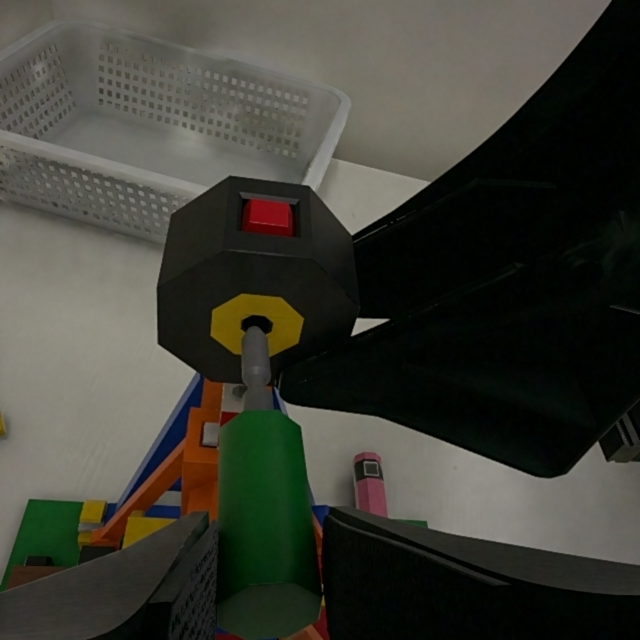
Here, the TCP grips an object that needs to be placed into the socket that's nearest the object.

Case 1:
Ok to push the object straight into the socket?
No. Tilt the object's back end 3 degrees left and 11 degrees farther from the camera, pivoting on its leading end. Shift the object 0.6 mm right and 6.6 mm farther from the camera. Then push it straight in.

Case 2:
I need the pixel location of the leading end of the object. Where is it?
[254, 330]

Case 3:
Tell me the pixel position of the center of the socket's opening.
[256, 326]

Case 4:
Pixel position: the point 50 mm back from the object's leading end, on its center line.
[263, 513]

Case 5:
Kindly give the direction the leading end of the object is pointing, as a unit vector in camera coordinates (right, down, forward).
[-0.12, -0.59, 0.80]

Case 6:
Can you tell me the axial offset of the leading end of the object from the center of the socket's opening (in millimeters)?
7.2 mm

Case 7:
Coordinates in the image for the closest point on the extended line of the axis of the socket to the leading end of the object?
[256, 349]

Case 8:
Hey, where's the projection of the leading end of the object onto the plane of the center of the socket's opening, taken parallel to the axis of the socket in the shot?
[254, 308]
